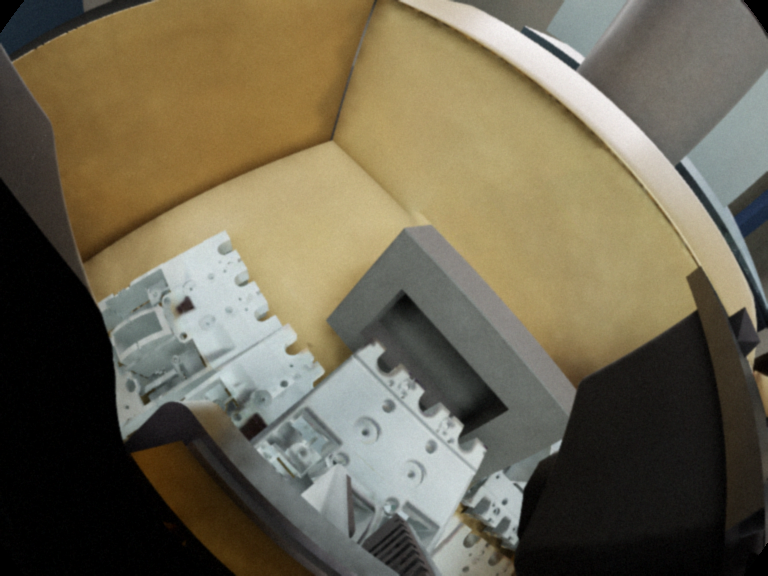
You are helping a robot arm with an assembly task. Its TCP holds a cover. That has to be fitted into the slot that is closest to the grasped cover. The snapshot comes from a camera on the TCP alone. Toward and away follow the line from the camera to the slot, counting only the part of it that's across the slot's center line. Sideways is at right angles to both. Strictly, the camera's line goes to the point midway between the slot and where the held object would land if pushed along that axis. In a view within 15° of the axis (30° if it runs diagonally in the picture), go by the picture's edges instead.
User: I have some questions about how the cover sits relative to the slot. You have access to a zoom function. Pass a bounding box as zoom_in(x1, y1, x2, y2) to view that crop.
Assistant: zoom_in(300, 250, 600, 550)
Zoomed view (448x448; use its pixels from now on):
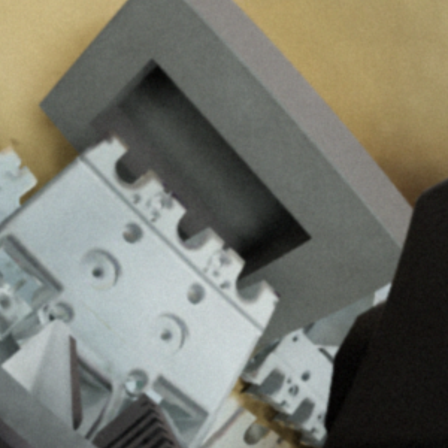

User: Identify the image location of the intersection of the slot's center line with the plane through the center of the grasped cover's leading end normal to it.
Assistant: (180, 201)

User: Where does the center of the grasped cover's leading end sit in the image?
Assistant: (169, 235)

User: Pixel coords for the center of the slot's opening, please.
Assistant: (196, 180)

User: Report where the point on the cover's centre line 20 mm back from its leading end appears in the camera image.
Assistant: (136, 277)

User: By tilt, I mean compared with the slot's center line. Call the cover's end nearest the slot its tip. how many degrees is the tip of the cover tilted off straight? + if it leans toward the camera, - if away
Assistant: +12°

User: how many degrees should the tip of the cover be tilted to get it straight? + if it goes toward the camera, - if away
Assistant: -12°

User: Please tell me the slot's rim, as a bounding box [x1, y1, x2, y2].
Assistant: [88, 58, 312, 283]

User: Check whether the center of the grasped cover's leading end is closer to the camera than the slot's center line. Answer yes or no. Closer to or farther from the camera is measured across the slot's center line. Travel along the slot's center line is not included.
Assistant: no

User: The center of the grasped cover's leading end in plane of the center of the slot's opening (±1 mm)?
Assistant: no

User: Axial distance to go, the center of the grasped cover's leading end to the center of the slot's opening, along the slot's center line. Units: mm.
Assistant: 14 mm

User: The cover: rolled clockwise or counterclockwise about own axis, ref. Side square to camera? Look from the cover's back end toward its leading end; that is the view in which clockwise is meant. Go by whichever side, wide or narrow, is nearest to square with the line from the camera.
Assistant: clockwise

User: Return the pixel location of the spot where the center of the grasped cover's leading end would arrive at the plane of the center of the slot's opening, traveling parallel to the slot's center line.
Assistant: (185, 213)

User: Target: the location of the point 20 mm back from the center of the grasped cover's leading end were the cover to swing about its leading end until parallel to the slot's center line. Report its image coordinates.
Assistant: (141, 270)

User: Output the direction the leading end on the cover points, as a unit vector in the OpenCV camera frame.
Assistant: [0.54, -0.38, 0.75]
